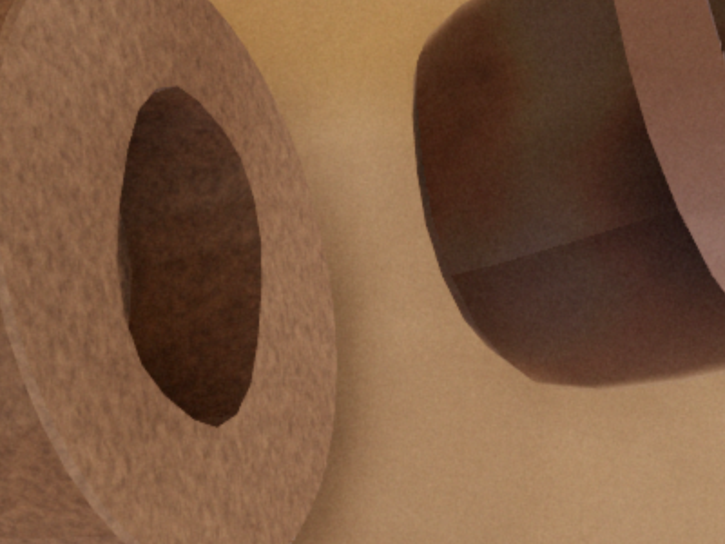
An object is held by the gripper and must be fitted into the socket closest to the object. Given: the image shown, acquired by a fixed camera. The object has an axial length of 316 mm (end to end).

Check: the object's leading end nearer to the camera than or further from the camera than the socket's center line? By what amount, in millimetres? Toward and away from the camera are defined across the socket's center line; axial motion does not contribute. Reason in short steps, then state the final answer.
Leading end at (482, 206), socket at (196, 250)
Gap along the axis ≈ 25.9 mm
Pushed straight in, it lands at (178, 271)
Its miss has a component of 21.9 px nearer to the camera
Scale that way ≈ 5.2 px/mm
Offset = 21.9 / 5.2 = 4.2 mm
=> nearer, 4.2 mm
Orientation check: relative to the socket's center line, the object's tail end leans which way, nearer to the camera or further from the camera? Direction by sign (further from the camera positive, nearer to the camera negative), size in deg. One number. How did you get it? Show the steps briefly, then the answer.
If it were straight, the object would be seen about 75° from end-on
It's seen about 70° from end-on
Its tail end leans 75 - 70 = 5° nearer to the camera, so its leading end points further from the camera
=> -5
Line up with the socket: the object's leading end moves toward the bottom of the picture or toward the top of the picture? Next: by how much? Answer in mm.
up, 1.5 mm
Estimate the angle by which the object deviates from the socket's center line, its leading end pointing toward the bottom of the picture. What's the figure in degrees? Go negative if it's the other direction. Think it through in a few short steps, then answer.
Leading end at (482, 206)
10 mm back along its center line: (627, 154)
If it were straight, that would be at (637, 172)
The difference has a component of 20.2 px toward the top of the picture
At about 14.44 px/mm, that's 20.2 / 14.44 = 1.4 mm
Its tail end leans asin(1.4 / 10) = 8° that way, so its leading end points toward the bottom of the picture
=> 8
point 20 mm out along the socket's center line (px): (414, 201)
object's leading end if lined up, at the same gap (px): (492, 183)
